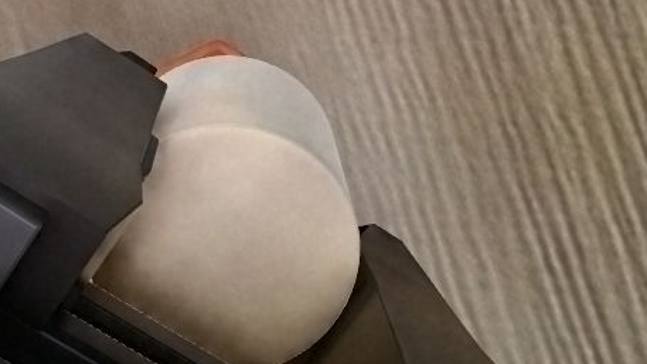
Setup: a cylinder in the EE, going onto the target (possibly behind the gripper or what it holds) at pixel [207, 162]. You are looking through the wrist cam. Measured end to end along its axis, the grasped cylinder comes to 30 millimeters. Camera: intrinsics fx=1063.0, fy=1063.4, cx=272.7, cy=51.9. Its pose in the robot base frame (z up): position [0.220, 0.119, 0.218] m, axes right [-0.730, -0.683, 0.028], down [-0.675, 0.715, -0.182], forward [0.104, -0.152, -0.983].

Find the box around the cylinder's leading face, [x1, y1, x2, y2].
[117, 54, 334, 260]
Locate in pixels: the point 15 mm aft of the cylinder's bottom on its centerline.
(227, 202)
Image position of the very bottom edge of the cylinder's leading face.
(225, 260)
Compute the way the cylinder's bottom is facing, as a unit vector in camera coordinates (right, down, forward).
[-0.05, -0.24, 0.97]
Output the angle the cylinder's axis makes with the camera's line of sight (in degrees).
19.7°
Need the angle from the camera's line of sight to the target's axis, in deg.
5.0°
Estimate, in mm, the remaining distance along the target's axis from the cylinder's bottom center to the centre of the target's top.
Hard to tell when looking along the axis: roughly 29 to 48 mm. A look from the side would settle it.
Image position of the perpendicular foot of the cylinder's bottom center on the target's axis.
(198, 140)
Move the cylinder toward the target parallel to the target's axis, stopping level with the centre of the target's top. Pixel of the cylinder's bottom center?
(230, 178)
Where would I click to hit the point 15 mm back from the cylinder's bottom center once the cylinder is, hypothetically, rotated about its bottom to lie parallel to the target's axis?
(225, 149)
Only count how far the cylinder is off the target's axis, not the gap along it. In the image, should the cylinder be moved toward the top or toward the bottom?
Top
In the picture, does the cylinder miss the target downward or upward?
It misses downward in the picture.
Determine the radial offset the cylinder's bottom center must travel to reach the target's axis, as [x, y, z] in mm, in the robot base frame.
[4.5, 0.7, 0.0]
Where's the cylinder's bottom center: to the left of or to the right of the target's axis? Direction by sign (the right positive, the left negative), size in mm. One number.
4
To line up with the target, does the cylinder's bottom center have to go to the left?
yes
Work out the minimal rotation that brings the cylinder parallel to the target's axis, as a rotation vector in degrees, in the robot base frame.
[17, 18, 0]
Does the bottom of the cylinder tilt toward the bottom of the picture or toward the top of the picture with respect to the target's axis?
up
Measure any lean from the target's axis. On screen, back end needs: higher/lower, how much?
Higher, 24.4°
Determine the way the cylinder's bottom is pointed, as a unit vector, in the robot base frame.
[0.30, -0.29, -0.91]
